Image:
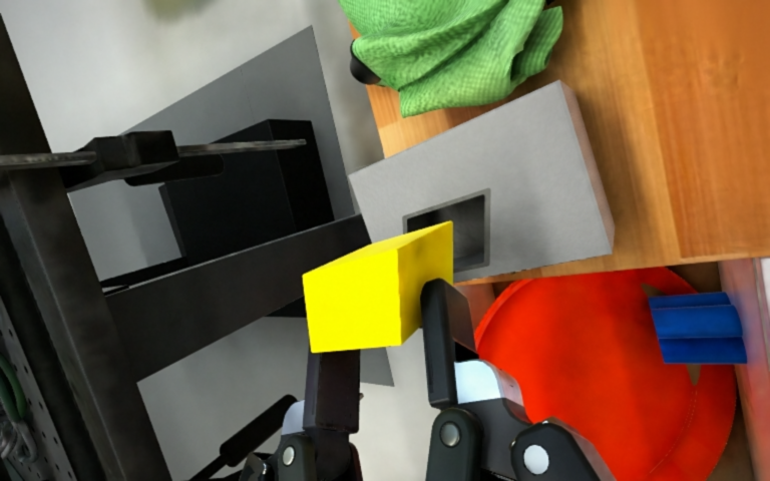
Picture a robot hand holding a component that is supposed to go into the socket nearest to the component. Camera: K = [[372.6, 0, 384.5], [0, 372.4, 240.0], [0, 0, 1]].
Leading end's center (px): [409, 268]
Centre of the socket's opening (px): [443, 239]
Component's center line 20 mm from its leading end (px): [383, 285]
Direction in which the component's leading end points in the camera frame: [0.52, -0.24, 0.82]
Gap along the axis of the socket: 32.8 mm
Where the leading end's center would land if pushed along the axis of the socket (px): [442, 247]

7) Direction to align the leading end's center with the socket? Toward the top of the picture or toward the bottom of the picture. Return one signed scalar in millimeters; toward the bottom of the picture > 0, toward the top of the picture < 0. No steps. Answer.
-3.6

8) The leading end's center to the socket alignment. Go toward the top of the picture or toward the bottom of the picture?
Up

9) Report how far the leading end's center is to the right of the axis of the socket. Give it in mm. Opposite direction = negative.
-0.5

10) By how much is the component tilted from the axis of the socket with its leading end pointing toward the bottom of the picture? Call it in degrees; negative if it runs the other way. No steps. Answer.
0
